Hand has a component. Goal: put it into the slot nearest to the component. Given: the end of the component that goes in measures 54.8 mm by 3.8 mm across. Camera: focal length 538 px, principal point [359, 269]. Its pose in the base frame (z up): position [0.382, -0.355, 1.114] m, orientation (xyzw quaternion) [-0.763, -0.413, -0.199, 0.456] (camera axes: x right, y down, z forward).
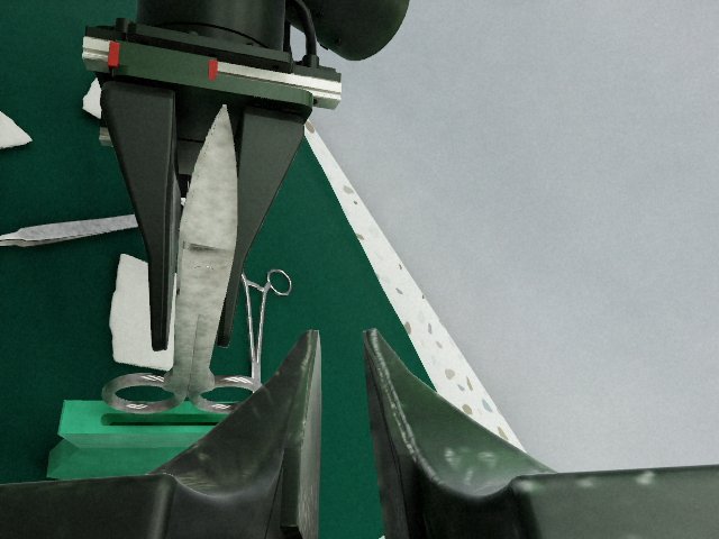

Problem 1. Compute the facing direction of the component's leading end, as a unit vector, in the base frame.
[0.24, 0.38, -0.89]

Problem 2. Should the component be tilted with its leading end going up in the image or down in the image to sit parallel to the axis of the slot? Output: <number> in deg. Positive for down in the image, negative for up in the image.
-11

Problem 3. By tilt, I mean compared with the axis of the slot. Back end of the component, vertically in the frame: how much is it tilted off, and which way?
11°, up

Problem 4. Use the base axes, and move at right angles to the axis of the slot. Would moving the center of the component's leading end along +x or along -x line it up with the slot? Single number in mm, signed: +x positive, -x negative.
-0.3

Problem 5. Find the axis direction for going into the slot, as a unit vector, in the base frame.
[0.13, 0.53, -0.84]

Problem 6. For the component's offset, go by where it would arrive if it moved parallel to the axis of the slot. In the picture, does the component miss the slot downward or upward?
It misses upward in the picture.

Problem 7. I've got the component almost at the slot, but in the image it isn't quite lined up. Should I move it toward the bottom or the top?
bottom

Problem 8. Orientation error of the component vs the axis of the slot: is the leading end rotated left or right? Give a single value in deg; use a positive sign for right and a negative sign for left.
-3

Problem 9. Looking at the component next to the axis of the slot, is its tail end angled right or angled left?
Right

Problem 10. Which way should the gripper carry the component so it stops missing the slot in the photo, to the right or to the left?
It should carry it to the left.

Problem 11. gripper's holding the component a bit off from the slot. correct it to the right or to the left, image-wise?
to the left

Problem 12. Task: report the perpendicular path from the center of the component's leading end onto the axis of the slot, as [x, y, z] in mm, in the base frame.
[-0.3, -2.5, -1.6]

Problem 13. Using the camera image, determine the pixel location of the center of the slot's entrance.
[178, 419]

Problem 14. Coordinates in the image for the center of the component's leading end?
[185, 410]

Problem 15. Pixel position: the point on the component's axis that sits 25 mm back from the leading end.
[188, 381]

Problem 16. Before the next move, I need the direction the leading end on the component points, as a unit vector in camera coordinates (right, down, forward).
[-0.30, 0.58, 0.76]

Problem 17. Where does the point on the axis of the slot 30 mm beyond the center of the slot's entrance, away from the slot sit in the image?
[175, 404]

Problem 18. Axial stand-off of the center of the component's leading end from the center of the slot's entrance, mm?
Unclear when looking along the axis: probably 0 to 18 mm. A look from the side would help.

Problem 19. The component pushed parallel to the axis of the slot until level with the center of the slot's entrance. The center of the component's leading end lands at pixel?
[185, 415]
